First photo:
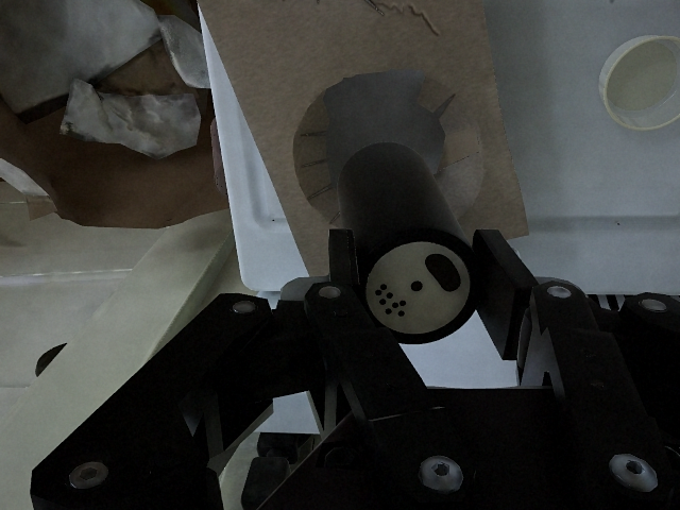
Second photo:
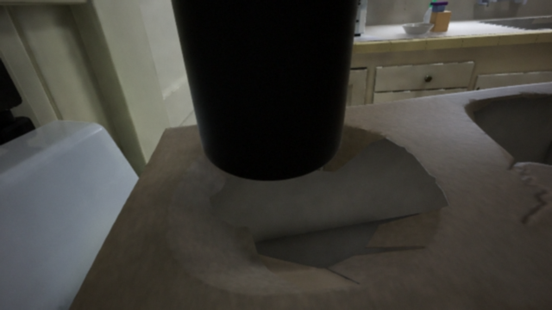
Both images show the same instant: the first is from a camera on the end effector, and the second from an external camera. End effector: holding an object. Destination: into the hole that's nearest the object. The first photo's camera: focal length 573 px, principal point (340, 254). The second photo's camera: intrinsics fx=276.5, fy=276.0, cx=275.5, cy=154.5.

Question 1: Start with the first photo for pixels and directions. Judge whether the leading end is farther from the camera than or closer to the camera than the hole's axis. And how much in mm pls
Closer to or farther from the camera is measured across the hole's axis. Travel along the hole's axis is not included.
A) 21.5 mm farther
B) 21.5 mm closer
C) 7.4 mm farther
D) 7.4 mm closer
C
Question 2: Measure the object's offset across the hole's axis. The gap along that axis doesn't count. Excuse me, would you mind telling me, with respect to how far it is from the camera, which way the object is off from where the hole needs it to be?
Too far from the camera
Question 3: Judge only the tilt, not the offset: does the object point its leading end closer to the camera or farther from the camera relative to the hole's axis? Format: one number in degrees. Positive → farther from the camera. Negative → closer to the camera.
5
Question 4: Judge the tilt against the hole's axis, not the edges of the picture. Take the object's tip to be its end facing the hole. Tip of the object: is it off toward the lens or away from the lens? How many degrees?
Away from the lens, 5°
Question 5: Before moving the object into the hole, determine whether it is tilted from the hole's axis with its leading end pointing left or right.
left
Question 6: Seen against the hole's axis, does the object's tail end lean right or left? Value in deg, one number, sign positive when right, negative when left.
8
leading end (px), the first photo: (384, 187)
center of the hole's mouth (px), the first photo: (387, 160)
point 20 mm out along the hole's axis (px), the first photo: (385, 177)
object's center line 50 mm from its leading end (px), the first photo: (399, 233)
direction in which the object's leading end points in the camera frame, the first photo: [-0.03, -0.42, 0.91]
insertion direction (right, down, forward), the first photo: [0.11, -0.49, 0.87]
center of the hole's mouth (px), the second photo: (297, 175)
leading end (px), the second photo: (271, 136)
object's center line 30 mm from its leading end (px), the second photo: (266, 29)
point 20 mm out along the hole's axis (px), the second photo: (295, 115)
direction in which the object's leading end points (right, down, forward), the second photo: [0.03, 0.79, 0.61]
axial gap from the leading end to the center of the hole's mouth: 13.1 mm
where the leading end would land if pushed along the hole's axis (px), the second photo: (275, 173)
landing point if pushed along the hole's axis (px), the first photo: (385, 176)
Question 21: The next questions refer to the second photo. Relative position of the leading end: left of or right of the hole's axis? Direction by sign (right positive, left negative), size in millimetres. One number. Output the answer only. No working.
-7.1
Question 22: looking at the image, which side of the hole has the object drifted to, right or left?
left
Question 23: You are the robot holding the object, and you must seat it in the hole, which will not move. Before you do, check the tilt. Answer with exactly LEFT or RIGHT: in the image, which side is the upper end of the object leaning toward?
RIGHT
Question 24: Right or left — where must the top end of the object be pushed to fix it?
It must be pushed to the left.
